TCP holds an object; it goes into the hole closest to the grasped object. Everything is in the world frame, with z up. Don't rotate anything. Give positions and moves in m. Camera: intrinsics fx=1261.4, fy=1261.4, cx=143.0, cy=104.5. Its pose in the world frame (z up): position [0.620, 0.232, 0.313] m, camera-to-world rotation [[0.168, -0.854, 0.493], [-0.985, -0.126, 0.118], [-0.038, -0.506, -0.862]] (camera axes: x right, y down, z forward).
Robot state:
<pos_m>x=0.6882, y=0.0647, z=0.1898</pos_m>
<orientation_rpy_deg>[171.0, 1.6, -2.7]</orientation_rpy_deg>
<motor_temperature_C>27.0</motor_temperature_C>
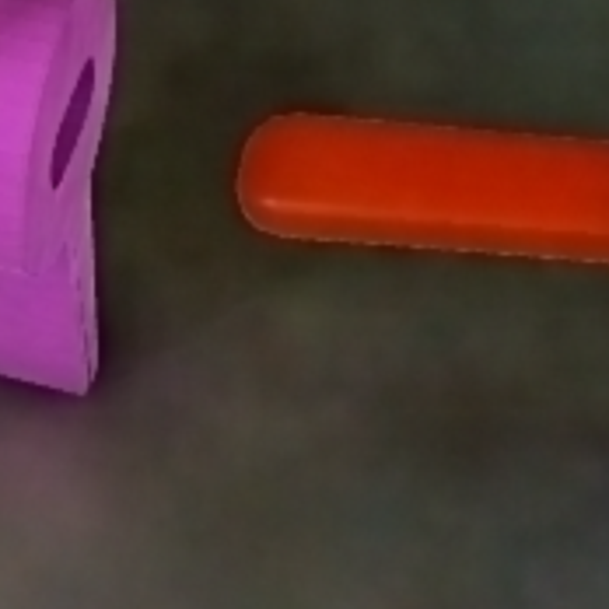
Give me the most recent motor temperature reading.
27.0 C

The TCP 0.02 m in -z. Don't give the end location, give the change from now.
x=0.0000, y=0.0000, z=-0.0200
